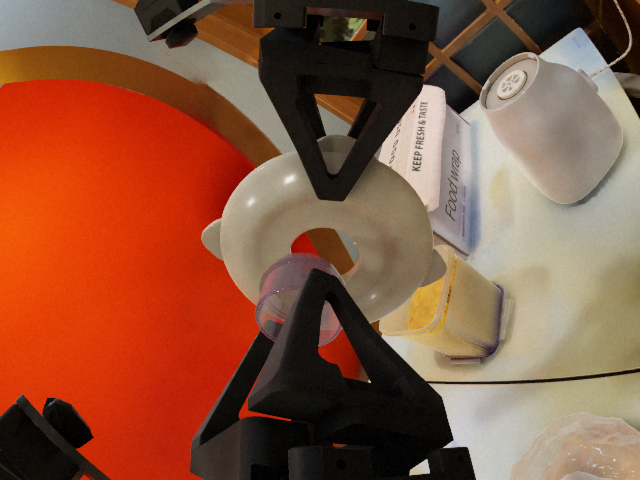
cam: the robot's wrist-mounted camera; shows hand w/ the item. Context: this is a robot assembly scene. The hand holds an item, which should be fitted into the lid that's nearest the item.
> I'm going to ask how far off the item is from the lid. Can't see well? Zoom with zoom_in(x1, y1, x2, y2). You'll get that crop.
zoom_in(220, 100, 510, 390)
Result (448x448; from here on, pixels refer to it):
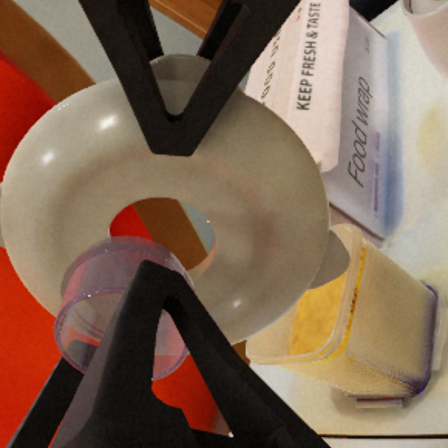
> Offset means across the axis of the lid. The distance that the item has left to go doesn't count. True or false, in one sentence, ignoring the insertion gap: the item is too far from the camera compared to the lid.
False, it is not too far from the camera.
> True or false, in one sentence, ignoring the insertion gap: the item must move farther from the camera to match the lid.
True, it must move farther from the camera.
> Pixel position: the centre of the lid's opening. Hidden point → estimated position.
[160, 253]
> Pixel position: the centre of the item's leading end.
[129, 282]
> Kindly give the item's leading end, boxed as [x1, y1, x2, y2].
[74, 235, 186, 323]
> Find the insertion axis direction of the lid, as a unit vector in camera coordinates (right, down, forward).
[0.07, -0.54, 0.84]
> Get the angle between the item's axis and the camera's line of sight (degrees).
40
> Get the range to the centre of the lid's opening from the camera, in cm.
20.2 cm
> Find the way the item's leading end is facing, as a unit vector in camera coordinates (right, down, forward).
[0.06, -0.53, 0.85]
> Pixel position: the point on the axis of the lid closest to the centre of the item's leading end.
[156, 294]
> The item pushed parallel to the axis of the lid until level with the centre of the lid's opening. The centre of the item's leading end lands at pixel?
[136, 242]
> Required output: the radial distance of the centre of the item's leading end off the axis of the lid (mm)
10.7
